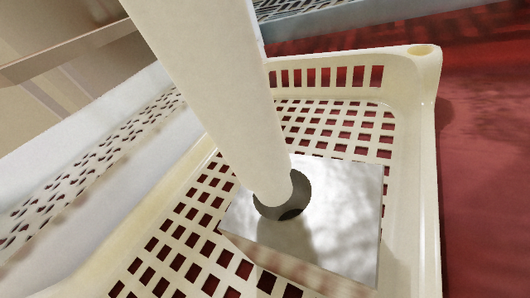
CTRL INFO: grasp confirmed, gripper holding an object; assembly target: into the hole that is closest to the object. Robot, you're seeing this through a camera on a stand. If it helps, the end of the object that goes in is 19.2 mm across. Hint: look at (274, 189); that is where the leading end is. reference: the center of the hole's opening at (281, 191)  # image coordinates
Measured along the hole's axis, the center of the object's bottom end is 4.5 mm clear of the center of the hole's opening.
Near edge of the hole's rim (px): (292, 218)
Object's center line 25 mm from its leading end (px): (254, 147)
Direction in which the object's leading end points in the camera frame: [0.28, 0.67, 0.69]
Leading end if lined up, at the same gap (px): (278, 185)
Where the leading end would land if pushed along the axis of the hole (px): (277, 195)
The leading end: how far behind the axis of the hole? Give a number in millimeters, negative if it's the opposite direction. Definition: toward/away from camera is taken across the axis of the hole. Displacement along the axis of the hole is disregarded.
-0.9
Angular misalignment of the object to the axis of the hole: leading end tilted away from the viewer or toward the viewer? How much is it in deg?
1 degree away
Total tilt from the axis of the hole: 1 degree
